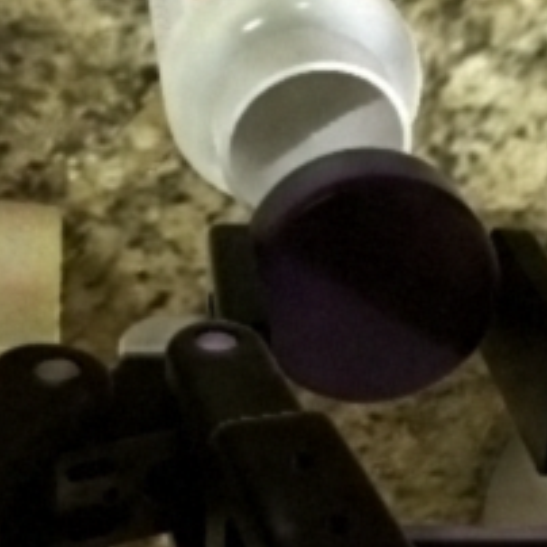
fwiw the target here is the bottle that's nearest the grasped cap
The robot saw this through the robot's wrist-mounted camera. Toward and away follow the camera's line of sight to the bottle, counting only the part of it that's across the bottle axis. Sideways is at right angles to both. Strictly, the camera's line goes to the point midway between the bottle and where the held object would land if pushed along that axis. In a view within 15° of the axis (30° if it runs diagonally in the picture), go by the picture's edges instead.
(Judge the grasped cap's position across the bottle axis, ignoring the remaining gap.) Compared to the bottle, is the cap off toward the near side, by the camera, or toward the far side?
Toward the far side, 11.4 mm.

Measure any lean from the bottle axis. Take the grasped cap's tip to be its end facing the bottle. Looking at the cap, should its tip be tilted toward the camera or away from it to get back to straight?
toward

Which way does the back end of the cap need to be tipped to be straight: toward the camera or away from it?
The back end needs to be tipped away from the camera.
